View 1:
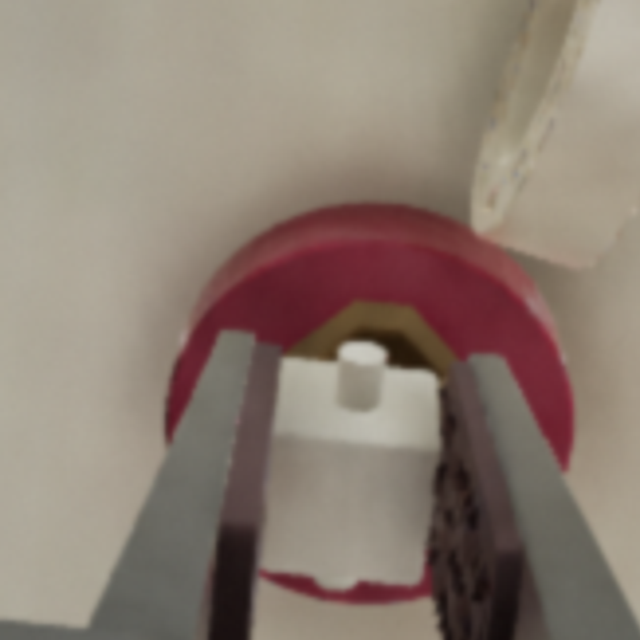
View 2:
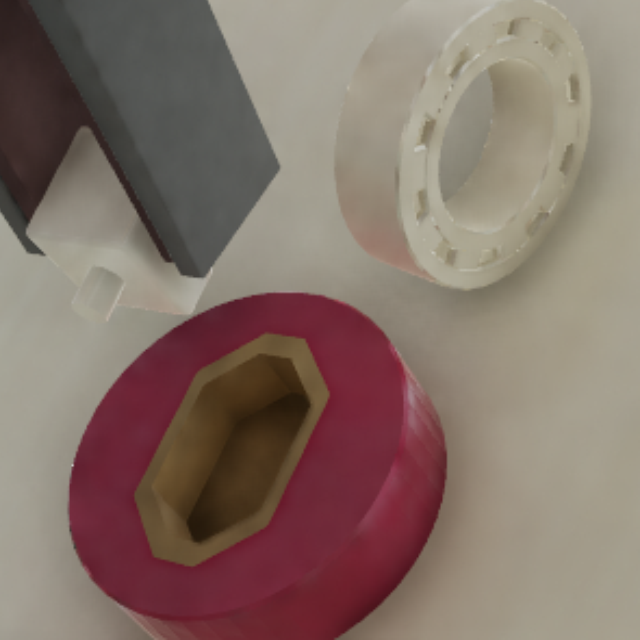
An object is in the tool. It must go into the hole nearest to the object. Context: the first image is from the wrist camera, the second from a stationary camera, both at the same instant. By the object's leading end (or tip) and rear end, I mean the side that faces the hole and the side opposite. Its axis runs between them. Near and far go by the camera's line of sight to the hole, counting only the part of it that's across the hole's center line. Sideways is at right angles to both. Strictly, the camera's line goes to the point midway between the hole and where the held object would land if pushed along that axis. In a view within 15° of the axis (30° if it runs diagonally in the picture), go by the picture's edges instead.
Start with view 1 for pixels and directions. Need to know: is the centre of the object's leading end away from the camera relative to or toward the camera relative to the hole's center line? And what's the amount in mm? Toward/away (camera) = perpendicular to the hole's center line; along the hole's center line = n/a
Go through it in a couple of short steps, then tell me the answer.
View 1: leading end at [349, 429], hole at [367, 435]
View 2: leading end at [168, 256], hole at [231, 445]
Let g be the gap along the axis, d the offset away from view 1's camera, and s the offset to the right in view 1
s ≈ -2.0 mm
In view 1 it looks -0.6 mm out along the axis: 0.45 g + 0.89 d + 0.01 s = -0.6
In view 2 it looks 24.2 mm out along the axis: 0.68 g - 0.41 d - 0.61 s = 24.2
Solving: g = 25.6 mm, d = -13.6 mm
Answer: Toward, 13.6 mm

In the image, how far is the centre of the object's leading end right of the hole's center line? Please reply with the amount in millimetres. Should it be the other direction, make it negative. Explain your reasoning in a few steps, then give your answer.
Leading end at [349, 429], hole at [367, 435]
Gap along the axis ≈ 25.5 mm
Pushed straight in, it lands at [353, 337]
Its miss has a component of 16.3 px left
Scale that way ≈ 7.98 px/mm
Offset = 16.3 / 7.98 = 2.0 mm
Answer: -2.0

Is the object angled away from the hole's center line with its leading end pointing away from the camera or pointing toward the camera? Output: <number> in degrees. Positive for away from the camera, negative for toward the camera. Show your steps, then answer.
If it were straight, the object would be seen about 27° from end-on
It's seen about 30° from end-on
Its rear end leans 30 - 27 = 3° away from the camera, so its leading end points toward the camera
Answer: -3
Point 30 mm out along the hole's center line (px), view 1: [365, 556]
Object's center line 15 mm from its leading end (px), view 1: [347, 502]
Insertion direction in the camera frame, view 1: [0.09, -0.49, 0.87]
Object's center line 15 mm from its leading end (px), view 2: [109, 192]
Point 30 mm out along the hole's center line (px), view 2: [124, 323]
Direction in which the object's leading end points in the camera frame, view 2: [0.44, 0.53, 0.72]
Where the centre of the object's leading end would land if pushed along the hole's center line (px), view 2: [252, 361]

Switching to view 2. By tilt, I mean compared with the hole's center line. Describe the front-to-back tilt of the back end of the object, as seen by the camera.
Leaning toward the camera

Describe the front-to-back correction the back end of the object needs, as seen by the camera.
Leaning away from the camera
